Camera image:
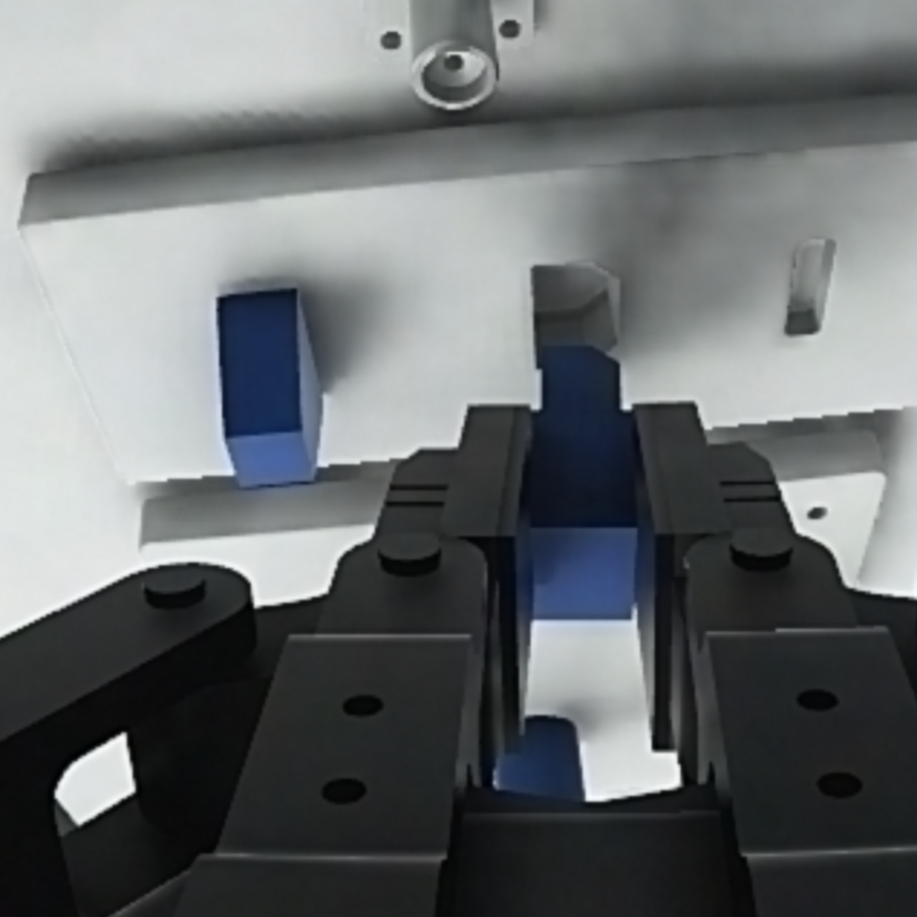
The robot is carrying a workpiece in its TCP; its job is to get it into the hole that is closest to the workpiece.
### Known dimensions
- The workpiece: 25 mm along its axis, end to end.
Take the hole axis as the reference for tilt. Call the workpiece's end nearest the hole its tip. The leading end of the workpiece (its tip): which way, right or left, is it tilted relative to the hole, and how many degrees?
Right, 6.1°
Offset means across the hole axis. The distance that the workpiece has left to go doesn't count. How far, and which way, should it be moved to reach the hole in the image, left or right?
1 mm right
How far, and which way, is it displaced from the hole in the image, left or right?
1 mm left
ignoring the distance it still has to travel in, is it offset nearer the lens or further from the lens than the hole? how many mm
further from the lens, 5 mm
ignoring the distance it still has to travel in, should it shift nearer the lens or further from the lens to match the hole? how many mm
nearer the lens, 5 mm
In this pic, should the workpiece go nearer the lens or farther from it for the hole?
Nearer
